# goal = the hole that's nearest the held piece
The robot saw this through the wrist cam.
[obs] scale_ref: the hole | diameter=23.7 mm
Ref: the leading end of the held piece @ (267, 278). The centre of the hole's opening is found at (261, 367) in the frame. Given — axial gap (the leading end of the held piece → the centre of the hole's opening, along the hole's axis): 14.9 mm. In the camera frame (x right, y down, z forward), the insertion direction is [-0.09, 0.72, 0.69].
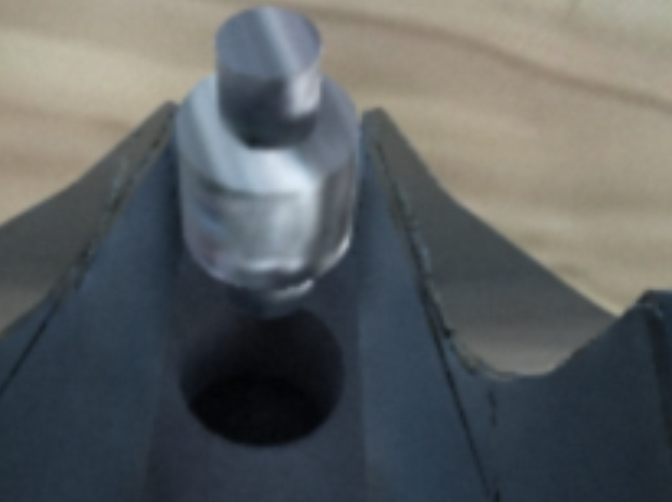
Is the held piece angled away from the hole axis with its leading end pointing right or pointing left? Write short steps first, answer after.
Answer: Leading end at (267, 278)
30 mm back along its center line: (267, 123)
If it were straight, that would be at (282, 132)
The difference has a component of 15.6 px left
At about 8.41 px/mm, that's 15.6 / 8.41 = 1.9 mm
Its rear end leans asin(1.9 / 30) = 4° that way, so its leading end points right
Answer: right
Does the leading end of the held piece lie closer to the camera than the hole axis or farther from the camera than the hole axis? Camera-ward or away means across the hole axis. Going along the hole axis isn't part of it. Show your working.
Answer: Leading end at (267, 278), hole at (261, 367)
Gap along the axis ≈ 14.9 mm
Pushed straight in, it lands at (261, 338)
Its miss has a component of 29.3 px farther from the camera
Scale that way ≈ 6.18 px/mm
Offset = 29.3 / 6.18 = 4.7 mm
Answer: farther
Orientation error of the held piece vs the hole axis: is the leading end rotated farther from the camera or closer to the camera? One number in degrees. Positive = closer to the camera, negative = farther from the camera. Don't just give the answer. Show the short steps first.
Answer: Leading end at (267, 278)
30 mm back along its center line: (267, 123)
If it were straight, that would be at (282, 132)
The difference has a component of 7.8 px farther from the camera
At about 6.28 px/mm, that's 7.8 / 6.28 = 1.2 mm
Its rear end leans asin(1.2 / 30) = 2° that way, so its leading end points closer to the camera
Answer: 2
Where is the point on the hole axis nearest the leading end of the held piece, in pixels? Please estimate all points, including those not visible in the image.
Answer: (268, 308)
